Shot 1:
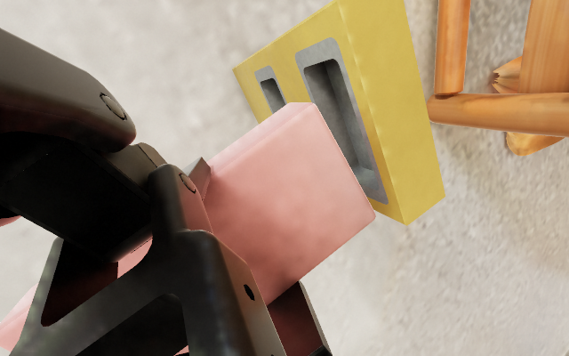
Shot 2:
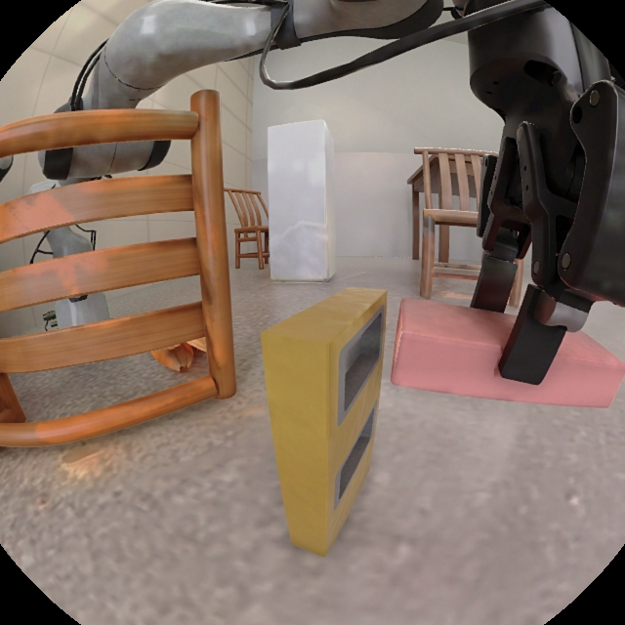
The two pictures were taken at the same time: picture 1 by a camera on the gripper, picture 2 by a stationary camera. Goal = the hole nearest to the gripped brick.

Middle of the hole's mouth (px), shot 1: (341, 129)
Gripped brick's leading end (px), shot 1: (335, 159)
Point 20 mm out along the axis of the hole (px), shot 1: (307, 149)
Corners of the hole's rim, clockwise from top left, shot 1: (301, 68), (336, 57), (380, 192), (344, 177)
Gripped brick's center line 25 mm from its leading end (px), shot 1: (290, 193)
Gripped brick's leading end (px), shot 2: (396, 333)
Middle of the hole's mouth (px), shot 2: (366, 355)
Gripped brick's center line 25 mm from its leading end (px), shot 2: (444, 341)
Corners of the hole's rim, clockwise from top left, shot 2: (381, 311), (378, 356), (343, 414), (345, 352)
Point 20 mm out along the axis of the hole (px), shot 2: (404, 361)
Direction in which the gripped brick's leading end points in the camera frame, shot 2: [-0.94, -0.15, 0.29]
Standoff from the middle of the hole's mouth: 13.9 mm
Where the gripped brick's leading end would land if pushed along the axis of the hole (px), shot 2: (370, 330)
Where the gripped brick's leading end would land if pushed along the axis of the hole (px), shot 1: (360, 143)

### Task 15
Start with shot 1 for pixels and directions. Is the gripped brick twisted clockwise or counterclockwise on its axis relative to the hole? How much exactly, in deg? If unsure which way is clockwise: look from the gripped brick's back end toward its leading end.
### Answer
1° counterclockwise

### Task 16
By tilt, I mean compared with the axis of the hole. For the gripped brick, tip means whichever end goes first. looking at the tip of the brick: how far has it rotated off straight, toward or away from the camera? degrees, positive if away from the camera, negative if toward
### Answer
-8°

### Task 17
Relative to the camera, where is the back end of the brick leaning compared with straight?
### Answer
Away from the camera

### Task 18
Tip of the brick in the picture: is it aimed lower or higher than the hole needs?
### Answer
higher

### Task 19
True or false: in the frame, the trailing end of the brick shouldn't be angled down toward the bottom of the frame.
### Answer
True

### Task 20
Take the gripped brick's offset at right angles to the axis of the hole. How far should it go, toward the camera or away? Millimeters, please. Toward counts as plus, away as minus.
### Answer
-8.0 mm

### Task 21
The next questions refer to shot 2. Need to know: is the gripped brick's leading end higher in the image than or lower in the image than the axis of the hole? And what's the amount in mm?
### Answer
13.0 mm higher

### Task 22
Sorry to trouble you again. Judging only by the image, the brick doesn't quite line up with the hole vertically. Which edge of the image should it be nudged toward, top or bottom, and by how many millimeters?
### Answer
Bottom, 13.0 mm
